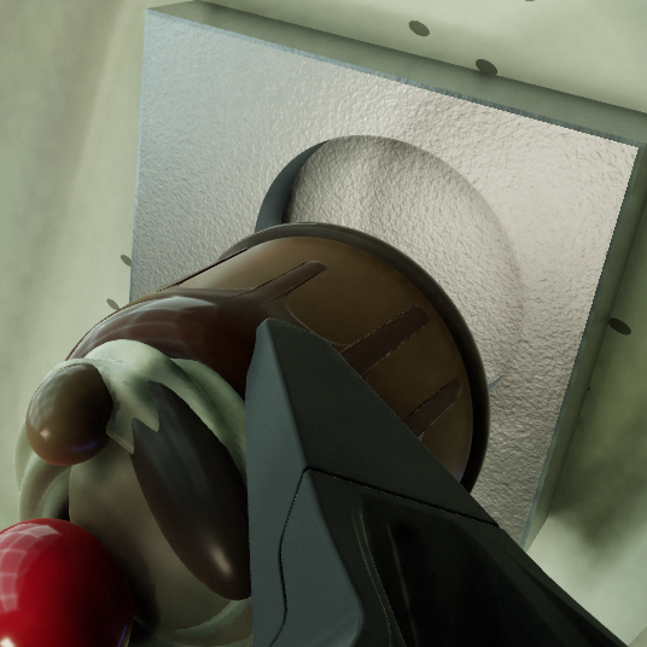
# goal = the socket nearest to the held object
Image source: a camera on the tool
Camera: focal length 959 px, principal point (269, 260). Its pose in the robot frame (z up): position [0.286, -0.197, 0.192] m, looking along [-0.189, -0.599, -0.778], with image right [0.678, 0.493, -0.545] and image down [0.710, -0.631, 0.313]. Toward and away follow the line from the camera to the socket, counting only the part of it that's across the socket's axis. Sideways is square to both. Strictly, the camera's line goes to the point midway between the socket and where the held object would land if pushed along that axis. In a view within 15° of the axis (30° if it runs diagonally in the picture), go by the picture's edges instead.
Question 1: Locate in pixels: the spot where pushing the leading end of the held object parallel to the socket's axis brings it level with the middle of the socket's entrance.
(409, 319)

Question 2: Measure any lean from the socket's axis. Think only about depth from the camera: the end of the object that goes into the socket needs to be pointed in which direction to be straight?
Toward the camera

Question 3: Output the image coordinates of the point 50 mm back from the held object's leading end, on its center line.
(161, 503)

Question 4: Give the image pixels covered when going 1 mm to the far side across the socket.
3.9

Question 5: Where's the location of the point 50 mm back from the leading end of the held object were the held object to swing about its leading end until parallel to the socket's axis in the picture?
(151, 536)

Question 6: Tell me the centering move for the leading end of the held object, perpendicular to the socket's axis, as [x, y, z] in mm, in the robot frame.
[-10.1, 0.6, 0.0]

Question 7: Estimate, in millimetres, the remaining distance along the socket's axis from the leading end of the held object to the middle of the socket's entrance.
35 mm

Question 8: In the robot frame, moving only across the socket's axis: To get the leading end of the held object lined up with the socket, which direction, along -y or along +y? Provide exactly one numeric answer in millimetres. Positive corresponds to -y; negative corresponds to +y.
-1

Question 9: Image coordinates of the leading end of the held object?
(327, 388)

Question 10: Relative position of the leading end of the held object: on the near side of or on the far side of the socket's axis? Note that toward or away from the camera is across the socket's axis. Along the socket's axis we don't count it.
near side

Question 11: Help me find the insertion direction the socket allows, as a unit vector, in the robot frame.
[0.00, 0.00, -1.00]

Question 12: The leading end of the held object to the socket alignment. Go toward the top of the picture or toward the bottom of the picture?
up

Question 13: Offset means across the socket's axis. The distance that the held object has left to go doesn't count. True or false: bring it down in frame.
False

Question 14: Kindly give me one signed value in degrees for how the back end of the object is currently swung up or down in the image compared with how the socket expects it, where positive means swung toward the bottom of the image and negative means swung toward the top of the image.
-3°

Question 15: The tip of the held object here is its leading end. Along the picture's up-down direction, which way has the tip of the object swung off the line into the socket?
Downward

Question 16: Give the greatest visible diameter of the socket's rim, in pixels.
305 px

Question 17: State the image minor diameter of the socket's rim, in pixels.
249 px

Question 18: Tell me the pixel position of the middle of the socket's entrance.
(377, 283)

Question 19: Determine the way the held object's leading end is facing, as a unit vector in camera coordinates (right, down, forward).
[0.51, -0.21, 0.83]

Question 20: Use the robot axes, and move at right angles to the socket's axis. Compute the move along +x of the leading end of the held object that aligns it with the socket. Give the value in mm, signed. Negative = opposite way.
-10

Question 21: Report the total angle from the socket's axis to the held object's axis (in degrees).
7 degrees
